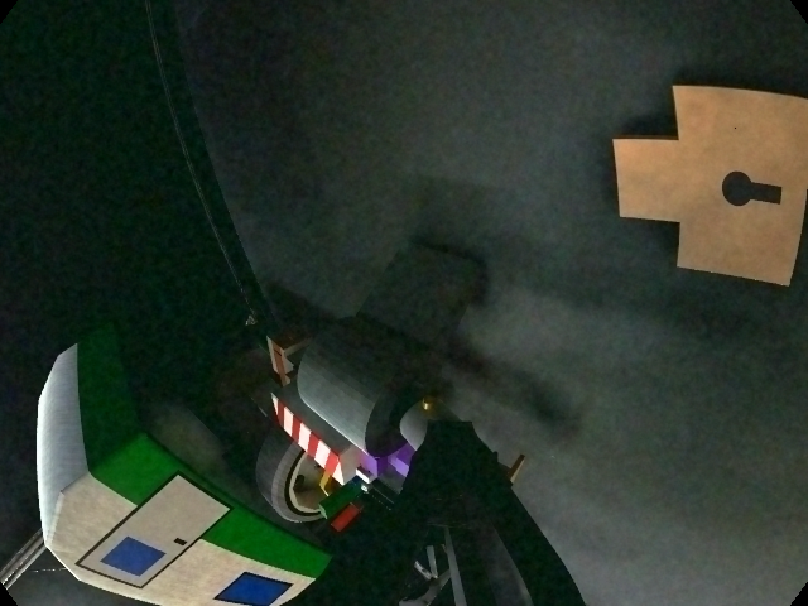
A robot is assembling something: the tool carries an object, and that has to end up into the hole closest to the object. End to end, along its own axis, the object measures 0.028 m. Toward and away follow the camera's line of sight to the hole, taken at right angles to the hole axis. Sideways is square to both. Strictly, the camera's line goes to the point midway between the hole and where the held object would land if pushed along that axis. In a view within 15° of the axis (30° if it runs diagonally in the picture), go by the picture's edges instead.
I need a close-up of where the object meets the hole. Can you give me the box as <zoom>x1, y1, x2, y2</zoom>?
<zoom>340, 340, 470, 470</zoom>
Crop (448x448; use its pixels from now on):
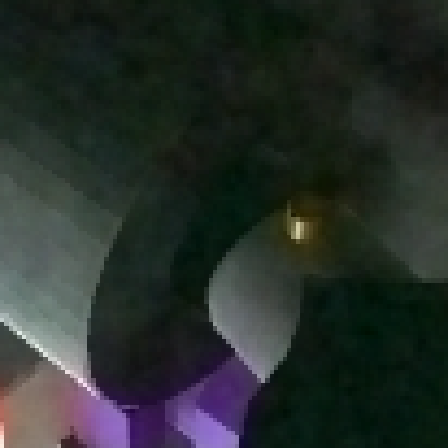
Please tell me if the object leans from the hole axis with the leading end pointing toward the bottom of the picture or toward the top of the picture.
Up
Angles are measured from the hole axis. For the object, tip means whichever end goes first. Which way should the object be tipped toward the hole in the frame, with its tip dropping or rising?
dropping
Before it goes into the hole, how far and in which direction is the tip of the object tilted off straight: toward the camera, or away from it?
6.5° away from the camera
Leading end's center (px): [275, 259]
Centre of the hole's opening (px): [233, 236]
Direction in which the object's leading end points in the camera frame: [-0.56, -0.46, 0.69]
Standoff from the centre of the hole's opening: 5.7 mm
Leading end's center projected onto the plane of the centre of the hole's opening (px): [234, 234]
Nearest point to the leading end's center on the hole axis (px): [273, 261]
